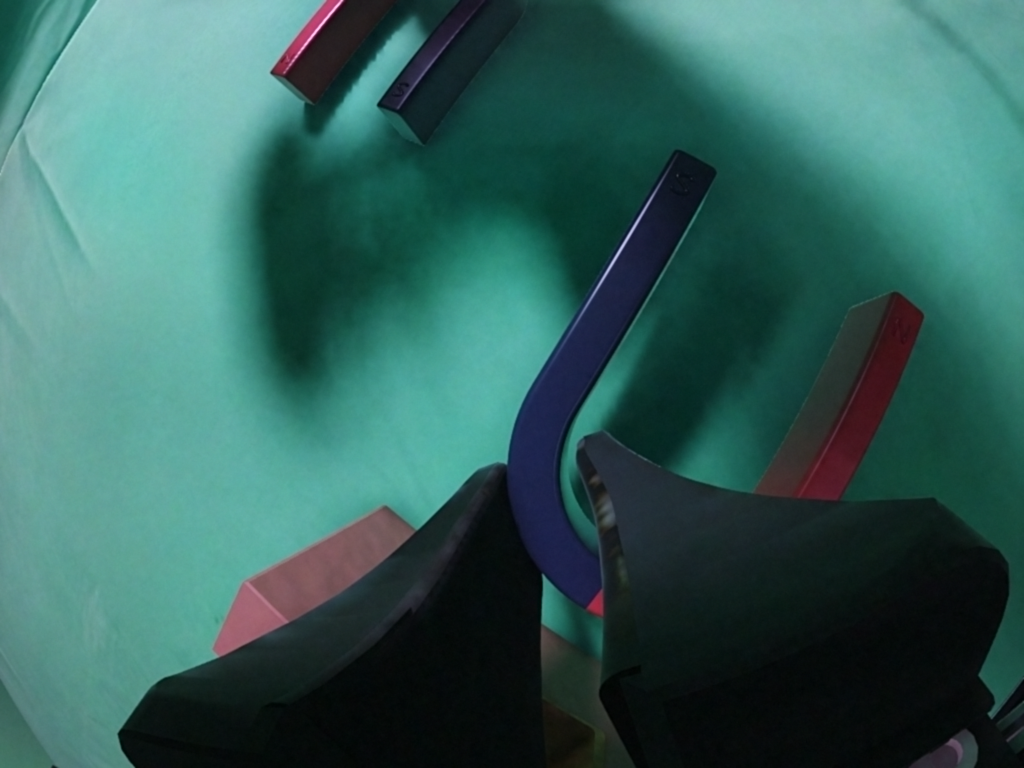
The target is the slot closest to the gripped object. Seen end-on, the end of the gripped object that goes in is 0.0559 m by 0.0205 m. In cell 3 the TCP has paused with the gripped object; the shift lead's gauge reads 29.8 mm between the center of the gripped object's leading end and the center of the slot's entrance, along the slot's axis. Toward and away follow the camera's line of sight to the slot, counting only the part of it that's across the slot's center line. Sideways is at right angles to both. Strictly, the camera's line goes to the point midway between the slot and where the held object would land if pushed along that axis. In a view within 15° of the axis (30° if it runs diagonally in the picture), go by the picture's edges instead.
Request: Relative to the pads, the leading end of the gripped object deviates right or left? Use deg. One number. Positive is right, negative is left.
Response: -52
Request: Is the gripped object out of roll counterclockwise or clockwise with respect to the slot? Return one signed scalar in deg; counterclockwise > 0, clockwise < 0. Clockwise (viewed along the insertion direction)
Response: -1
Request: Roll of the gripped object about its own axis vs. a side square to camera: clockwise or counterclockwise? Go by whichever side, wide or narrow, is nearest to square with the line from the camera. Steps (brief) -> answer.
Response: Across its leading end, its midline runs from (545,564) to (623,611)
Square to the camera, that would run from (547,561) to (622,615)
So it's rolled about 12° counterclockwise
Answer: Counterclockwise
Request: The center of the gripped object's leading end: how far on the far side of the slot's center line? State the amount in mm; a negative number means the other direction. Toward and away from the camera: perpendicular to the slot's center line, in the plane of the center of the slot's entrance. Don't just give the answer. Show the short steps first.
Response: Leading end at (584,588), slot at (481,696)
Gap along the axis ≈ 29.8 mm
Pushed straight in, it lands at (498,679)
Its miss has a component of 24.2 px away from the camera
Scale that way ≈ 2.78 px/mm
Offset = 24.2 / 2.78 = 8.7 mm
Answer: 8.7
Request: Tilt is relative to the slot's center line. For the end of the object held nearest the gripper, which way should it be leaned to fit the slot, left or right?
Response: right
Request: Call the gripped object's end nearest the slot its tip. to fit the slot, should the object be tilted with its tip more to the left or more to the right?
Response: left
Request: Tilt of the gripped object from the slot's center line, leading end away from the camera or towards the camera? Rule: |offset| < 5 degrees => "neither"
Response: neither
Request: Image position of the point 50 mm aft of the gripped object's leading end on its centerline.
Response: (728,369)
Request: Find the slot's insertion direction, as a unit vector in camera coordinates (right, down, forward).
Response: [-0.57, 0.81, 0.12]
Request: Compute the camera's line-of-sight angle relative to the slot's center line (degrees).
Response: 51 degrees
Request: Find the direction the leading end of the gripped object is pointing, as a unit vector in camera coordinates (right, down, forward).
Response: [-0.52, 0.85, 0.07]
